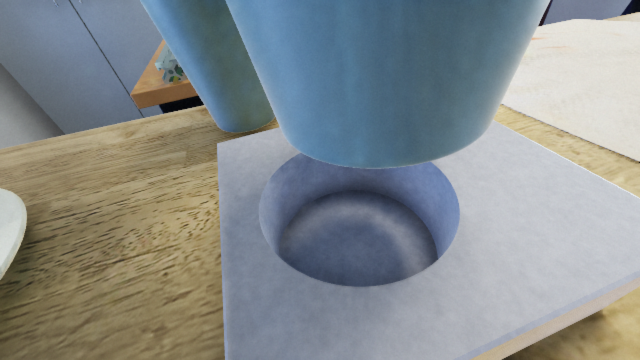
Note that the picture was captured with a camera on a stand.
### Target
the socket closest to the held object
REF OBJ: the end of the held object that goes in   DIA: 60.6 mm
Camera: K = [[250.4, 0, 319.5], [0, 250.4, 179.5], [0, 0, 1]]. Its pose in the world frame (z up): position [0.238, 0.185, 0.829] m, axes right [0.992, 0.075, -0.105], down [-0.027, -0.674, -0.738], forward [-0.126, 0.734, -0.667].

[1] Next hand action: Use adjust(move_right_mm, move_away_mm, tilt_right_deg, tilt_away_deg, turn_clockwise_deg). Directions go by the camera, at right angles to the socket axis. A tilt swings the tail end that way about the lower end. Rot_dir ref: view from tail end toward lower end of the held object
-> adjust(-6.6, -7.4, 3, -4, 0)
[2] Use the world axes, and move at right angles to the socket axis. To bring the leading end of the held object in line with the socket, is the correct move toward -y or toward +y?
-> -y
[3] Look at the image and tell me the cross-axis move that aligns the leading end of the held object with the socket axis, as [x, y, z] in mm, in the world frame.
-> [-7.1, -7.0, 0.0]
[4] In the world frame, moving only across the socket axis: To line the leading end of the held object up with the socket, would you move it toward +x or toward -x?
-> -x
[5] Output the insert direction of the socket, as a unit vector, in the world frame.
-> [0.00, 0.00, -1.00]
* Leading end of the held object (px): (377, 117)
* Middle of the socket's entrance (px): (353, 192)
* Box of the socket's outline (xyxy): [259, 139, 459, 285]
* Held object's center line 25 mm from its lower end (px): (376, 9)
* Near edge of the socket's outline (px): (347, 286)
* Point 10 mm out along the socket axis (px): (353, 168)
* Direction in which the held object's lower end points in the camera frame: [0.15, 0.79, 0.60]
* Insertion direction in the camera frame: [0.10, 0.74, 0.67]
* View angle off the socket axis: 45 deg
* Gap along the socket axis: 22.4 mm
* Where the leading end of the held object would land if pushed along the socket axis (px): (374, 177)
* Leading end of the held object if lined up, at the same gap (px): (352, 131)
